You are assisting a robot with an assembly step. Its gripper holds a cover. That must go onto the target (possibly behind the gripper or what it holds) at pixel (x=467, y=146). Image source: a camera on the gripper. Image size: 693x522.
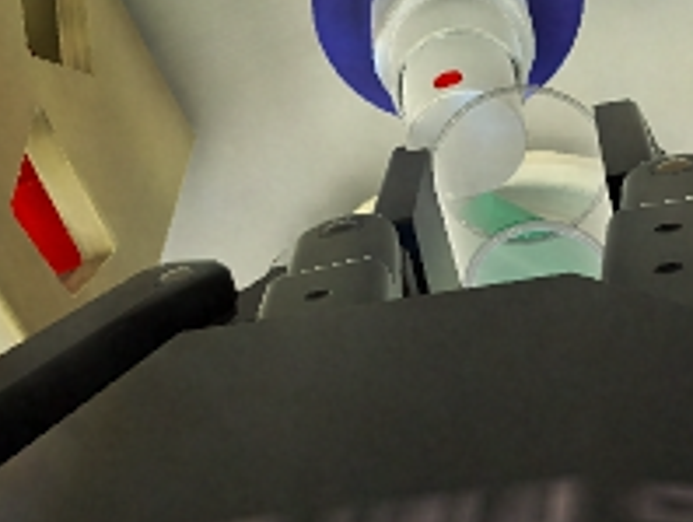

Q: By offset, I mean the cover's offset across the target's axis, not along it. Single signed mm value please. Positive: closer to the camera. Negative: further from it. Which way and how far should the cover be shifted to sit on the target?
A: 4

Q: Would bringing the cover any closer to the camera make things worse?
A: No

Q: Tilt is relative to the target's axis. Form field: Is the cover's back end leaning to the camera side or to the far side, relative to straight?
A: The back end leans 2° to the camera side.

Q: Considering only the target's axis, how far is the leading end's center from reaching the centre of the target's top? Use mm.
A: 1 mm

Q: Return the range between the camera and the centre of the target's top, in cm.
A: 17.9 cm

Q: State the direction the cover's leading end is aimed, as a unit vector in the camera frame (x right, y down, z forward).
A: [0.01, -0.36, 0.93]

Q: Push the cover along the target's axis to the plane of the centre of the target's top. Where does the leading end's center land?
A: (520, 162)

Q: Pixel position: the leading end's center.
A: (521, 165)

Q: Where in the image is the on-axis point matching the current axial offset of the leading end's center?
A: (467, 148)

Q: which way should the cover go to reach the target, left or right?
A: left

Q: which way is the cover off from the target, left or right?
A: right

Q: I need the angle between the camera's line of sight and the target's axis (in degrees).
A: 30

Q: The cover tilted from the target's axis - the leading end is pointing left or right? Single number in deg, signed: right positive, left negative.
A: 1

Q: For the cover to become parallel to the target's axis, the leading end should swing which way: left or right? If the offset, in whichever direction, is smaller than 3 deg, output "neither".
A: neither
